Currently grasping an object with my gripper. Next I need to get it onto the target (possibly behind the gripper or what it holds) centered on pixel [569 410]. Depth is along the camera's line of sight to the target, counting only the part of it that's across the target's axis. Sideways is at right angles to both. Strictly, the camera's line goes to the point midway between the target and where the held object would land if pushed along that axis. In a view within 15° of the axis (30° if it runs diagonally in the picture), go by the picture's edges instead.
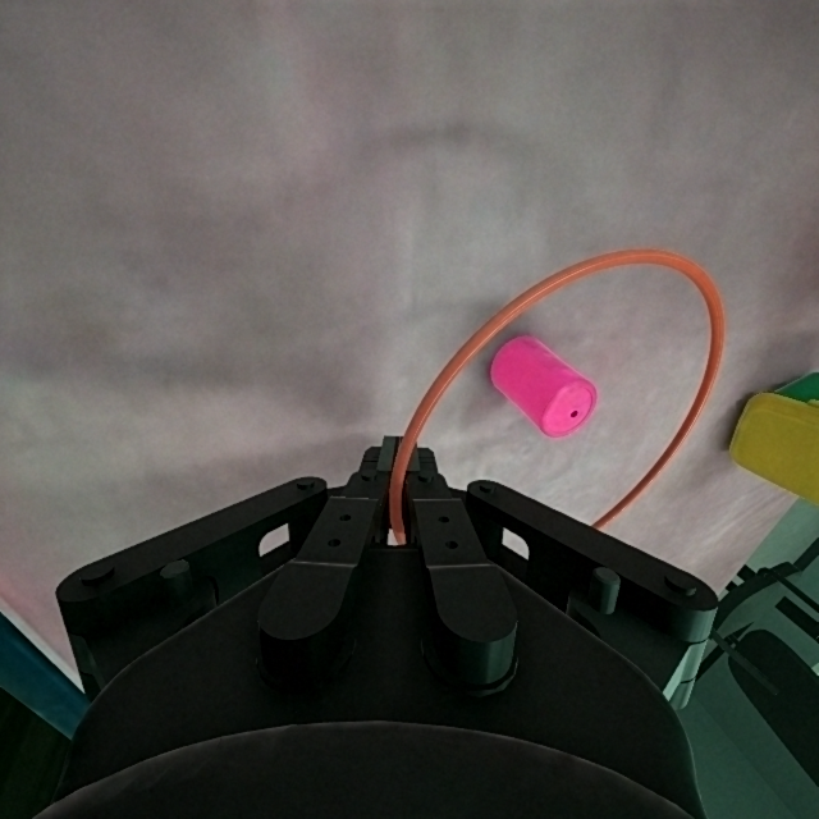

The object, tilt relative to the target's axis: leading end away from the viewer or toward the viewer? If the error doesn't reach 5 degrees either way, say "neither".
neither

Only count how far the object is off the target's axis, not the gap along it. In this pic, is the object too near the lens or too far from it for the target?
Too near

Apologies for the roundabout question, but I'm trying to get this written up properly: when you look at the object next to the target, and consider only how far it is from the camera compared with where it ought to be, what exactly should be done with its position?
Move it farther from the camera

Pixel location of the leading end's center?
(564, 450)

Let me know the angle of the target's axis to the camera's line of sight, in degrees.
53 degrees

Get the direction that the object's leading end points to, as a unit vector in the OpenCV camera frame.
[-0.37, -0.51, 0.78]

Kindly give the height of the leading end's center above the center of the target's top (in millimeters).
12.9 mm

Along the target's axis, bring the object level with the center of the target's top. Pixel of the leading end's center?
(544, 431)

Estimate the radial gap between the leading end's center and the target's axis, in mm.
13.4 mm
